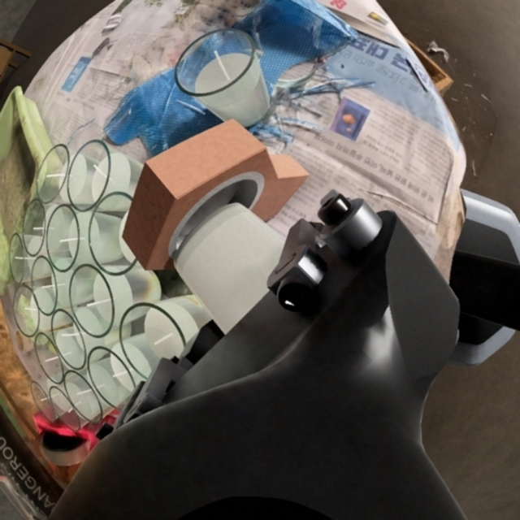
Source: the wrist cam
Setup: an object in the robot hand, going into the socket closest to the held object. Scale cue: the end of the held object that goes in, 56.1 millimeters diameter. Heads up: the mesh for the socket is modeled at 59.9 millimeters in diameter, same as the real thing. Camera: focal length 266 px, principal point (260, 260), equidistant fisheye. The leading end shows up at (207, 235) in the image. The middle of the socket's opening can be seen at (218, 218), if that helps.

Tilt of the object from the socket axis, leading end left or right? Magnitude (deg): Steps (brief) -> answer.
Leading end at (207, 235)
30 mm back along its center line: (242, 272)
If it were straight, that would be at (241, 273)
The difference has a component of 2.0 px right
At about 1.78 px/mm, that's 2.0 / 1.78 = 1.1 mm
Its back end leans asin(1.1 / 30) = 2° that way, so its leading end points left
Answer: 2° left
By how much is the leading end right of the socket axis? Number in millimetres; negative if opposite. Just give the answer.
-11.2
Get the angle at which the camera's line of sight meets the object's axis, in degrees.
72
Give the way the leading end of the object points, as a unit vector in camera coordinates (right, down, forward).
[-0.69, -0.71, 0.12]
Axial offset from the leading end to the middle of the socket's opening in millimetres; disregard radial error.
2.2 mm
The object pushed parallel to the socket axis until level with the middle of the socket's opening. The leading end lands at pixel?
(205, 232)
